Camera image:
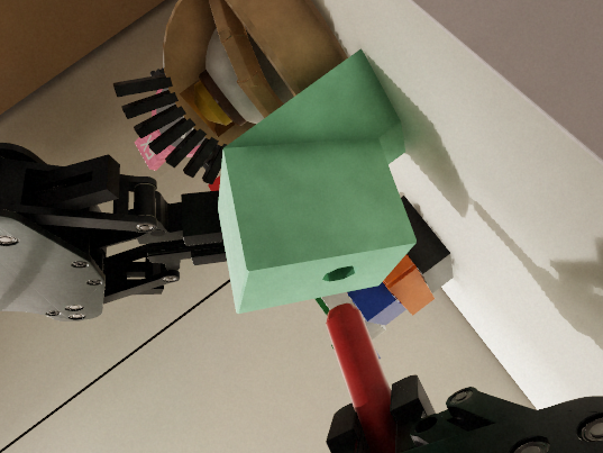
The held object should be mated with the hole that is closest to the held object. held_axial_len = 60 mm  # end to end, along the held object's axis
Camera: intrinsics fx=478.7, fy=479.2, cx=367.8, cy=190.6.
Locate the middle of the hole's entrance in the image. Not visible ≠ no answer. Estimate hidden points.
(340,273)

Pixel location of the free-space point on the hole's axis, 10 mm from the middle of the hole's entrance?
(349,305)

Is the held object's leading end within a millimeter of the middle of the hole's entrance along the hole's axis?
no

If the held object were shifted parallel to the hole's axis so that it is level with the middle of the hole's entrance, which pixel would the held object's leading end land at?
(331,276)

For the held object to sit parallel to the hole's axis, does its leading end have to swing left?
no

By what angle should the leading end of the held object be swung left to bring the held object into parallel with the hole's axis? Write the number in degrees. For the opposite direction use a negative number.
-4.3

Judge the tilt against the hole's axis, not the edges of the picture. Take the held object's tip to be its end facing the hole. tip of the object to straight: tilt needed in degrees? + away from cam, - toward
-3.5°
